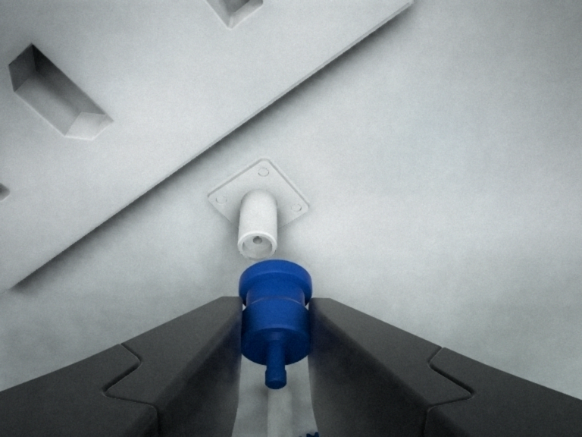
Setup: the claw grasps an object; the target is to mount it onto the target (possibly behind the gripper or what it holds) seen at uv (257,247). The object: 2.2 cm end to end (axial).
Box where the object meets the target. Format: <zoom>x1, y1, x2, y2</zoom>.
<zoom>160, 210, 370, 420</zoom>
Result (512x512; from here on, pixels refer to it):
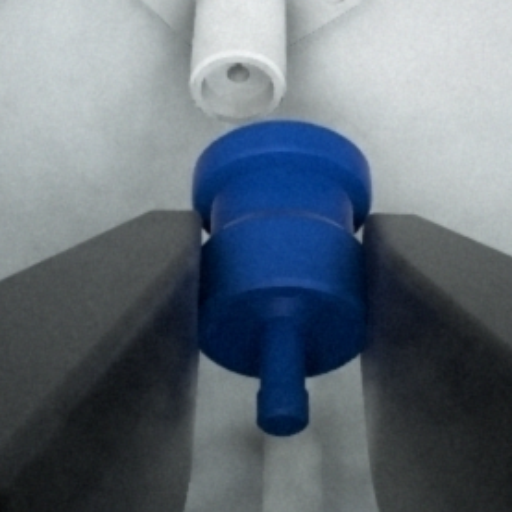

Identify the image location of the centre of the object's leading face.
[282, 175]

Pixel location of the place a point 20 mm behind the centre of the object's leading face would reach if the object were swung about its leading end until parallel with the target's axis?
[282, 381]

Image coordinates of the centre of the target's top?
[237, 90]

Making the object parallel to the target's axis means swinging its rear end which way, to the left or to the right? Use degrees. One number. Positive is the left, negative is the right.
0

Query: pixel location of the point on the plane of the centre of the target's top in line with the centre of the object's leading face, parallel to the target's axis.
[281, 112]

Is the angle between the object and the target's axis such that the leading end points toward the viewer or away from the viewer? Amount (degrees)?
toward, 6°

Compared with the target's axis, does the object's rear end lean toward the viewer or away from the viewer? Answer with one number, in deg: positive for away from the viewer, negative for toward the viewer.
6

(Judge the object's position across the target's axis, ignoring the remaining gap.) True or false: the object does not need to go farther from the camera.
True

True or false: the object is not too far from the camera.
False
